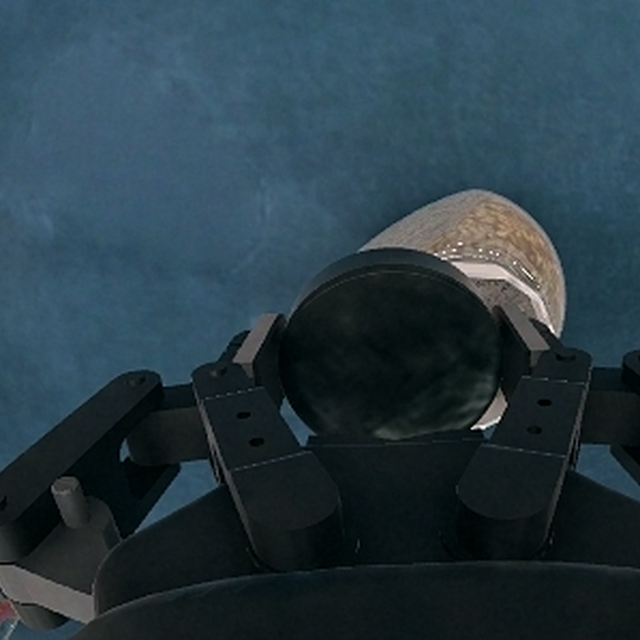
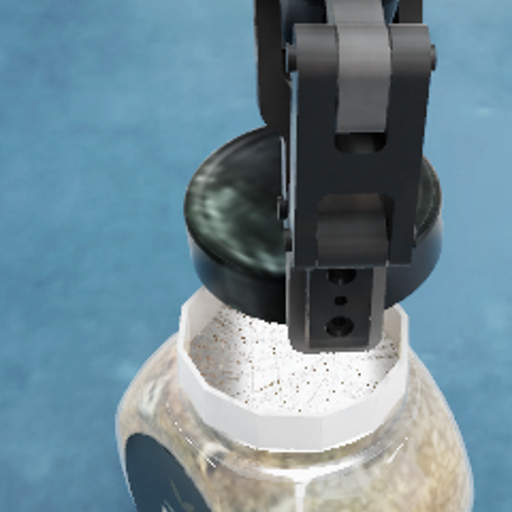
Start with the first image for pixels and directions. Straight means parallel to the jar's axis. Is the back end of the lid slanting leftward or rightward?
It slants leftward.
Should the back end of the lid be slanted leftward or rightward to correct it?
It should be slanted rightward.
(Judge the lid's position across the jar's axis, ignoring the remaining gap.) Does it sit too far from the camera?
No.
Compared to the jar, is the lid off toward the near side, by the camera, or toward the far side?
Toward the near side, 14.4 mm.
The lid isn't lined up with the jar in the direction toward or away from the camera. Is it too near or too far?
Too near
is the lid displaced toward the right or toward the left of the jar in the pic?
toward the left
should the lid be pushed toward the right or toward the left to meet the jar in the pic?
toward the right
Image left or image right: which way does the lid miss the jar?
Image left
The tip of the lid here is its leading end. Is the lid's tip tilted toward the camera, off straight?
Yes.
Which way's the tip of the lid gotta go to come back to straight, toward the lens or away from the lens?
Away
